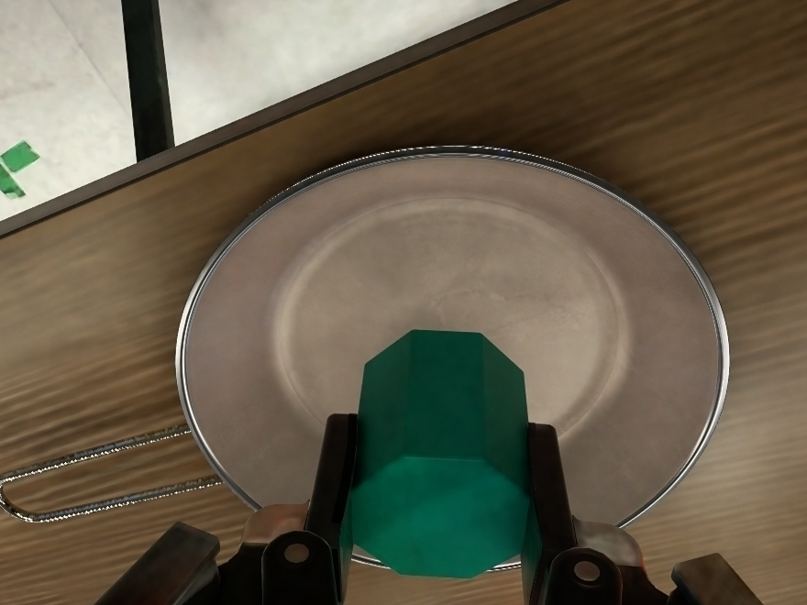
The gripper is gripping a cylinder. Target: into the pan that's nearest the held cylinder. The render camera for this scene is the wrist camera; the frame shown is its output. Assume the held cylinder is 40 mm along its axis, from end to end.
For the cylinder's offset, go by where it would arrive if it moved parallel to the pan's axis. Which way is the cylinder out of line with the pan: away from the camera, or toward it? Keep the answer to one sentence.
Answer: It is out of line toward the camera.
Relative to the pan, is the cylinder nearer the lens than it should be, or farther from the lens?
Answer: Nearer
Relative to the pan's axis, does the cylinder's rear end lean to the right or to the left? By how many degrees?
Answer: Left, 0.7°
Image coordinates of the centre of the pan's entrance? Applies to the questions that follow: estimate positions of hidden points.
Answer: x=447, y=401
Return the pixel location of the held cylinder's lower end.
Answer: x=442, y=391
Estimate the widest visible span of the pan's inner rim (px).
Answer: 529 px
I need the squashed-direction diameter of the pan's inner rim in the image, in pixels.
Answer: 406 px
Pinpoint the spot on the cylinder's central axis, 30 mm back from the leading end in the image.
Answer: x=440, y=485
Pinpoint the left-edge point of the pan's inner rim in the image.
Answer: x=191, y=401
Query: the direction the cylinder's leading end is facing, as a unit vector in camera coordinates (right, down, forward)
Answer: [0.06, -0.63, 0.78]
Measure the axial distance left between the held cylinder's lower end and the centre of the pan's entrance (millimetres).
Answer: 6.3 mm
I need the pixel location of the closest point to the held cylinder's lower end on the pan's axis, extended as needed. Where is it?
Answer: x=447, y=418
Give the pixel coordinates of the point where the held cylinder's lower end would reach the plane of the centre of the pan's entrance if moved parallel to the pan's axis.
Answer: x=442, y=374
